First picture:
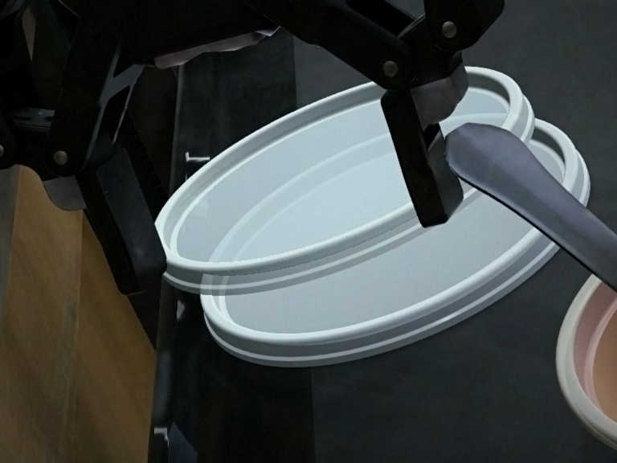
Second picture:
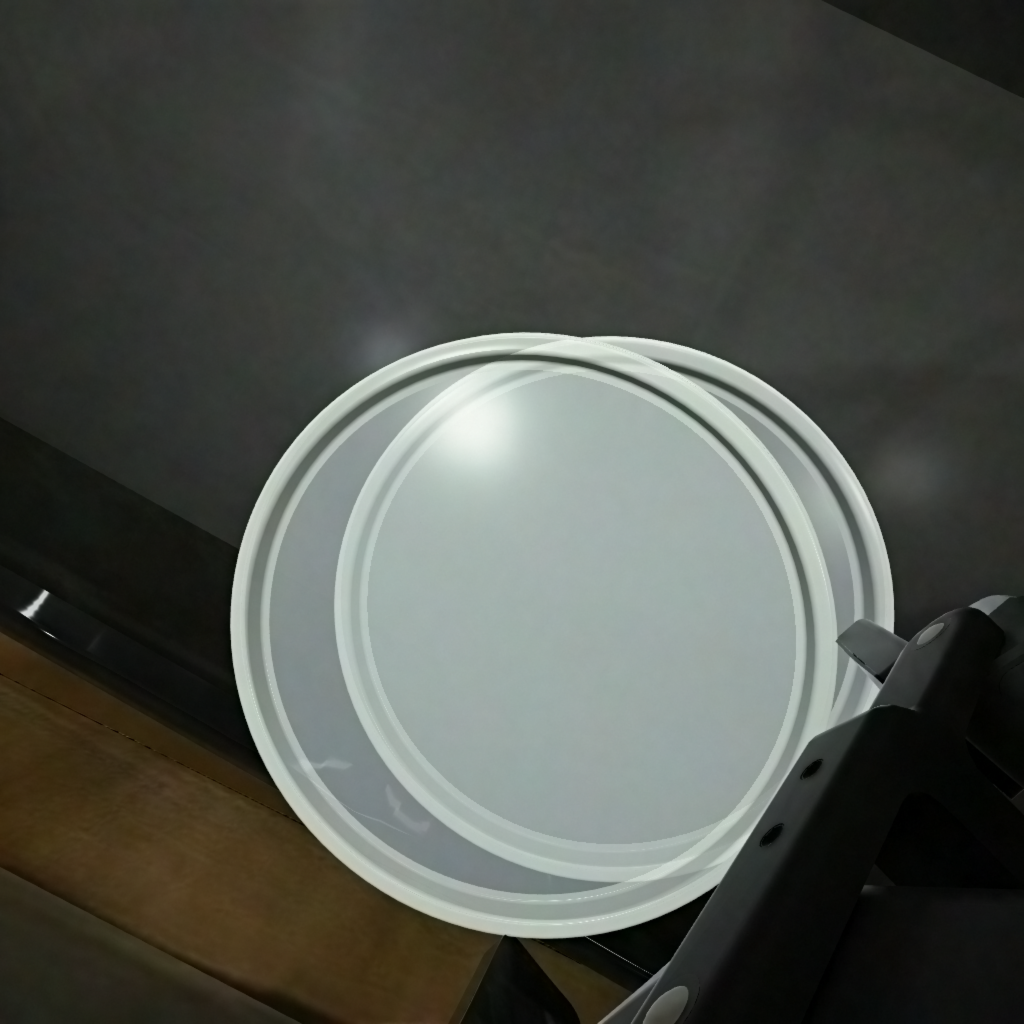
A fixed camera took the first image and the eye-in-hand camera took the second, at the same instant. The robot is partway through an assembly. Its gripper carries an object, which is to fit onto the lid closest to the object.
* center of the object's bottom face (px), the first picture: (343, 185)
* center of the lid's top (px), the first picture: (384, 219)
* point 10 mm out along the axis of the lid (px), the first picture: (371, 190)
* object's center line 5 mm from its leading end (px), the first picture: (337, 170)
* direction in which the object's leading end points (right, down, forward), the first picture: [0.38, 0.85, 0.37]
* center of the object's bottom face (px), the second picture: (518, 635)
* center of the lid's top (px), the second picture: (602, 621)
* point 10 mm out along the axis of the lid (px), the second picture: (602, 634)
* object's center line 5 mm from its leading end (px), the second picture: (514, 641)
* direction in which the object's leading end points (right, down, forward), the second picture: [0.17, -0.07, 0.98]
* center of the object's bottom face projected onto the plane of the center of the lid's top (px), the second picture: (522, 624)
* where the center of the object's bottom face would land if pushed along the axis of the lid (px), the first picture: (353, 208)

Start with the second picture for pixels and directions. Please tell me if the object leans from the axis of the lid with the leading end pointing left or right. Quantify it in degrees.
3° right

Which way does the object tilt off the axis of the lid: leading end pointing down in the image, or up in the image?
down

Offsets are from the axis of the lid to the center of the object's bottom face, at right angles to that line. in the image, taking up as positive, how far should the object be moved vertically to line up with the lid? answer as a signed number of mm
+1 mm

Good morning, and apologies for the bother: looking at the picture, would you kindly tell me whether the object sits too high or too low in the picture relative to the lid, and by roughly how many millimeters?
Too low, by 1 mm
